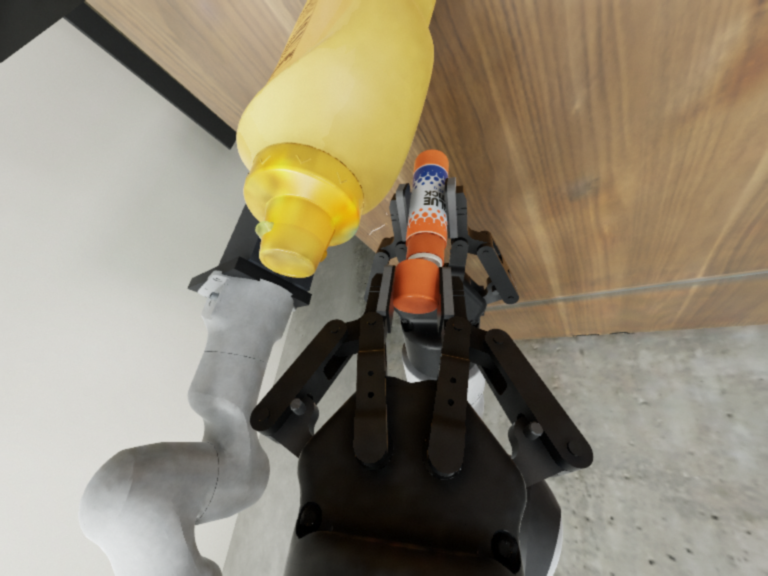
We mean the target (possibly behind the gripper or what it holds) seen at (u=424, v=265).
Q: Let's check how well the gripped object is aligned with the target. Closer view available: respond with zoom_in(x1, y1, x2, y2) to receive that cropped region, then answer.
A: zoom_in(390, 220, 490, 320)
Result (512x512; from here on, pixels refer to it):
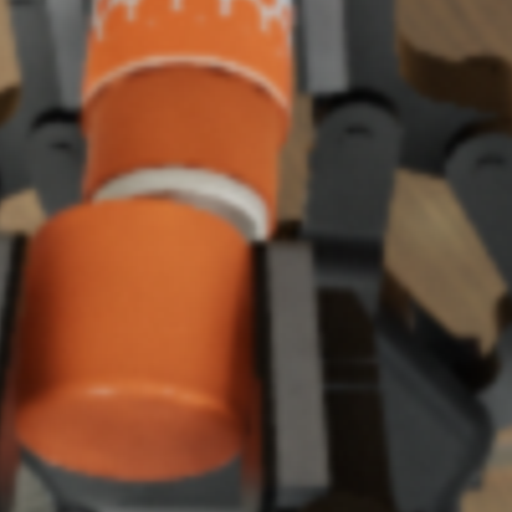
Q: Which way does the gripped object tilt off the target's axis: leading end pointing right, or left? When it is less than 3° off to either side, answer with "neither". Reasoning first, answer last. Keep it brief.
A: Leading end at x=139, y=257
20 mm back along its center line: x=130, y=405
If it were straight, that would be at x=128, y=404
The difference has a component of 2.1 px right
At about 8.59 px/mm, that's 2.1 / 8.59 = 0.2 mm
Its rear end leans asin(0.2 / 20) = 1° that way, so its leading end points left
Answer: neither
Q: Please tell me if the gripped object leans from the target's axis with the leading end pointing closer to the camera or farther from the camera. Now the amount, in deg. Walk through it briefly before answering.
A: If it were straight, the gripped object would be seen about 60° from end-on
It's seen about 60° from end-on
Its rear end leans 60 - 60 = 0°
Answer: 0°
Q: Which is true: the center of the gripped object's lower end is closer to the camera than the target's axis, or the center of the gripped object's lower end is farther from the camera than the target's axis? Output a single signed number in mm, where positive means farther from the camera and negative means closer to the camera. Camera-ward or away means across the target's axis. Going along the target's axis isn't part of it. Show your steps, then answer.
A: Leading end at x=139, y=257, target at x=177, y=235
Gap along the axis ≈ 6.2 mm
Pushed straight on, it lands at x=142, y=214
Its miss has a component of 19.5 px closer to the camera
Scale that way ≈ 4.16 px/mm
Offset = 19.5 / 4.16 = 4.7 mm
Answer: -4.7
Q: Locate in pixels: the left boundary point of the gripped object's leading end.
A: x=28, y=252
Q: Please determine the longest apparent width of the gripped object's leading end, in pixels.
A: 224 px
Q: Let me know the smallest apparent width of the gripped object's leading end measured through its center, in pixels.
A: 111 px
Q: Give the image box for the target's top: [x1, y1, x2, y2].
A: [89, 186, 267, 279]
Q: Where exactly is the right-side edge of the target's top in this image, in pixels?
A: x=268, y=240
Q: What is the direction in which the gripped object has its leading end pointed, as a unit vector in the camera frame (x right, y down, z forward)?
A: [0.10, -0.89, 0.43]
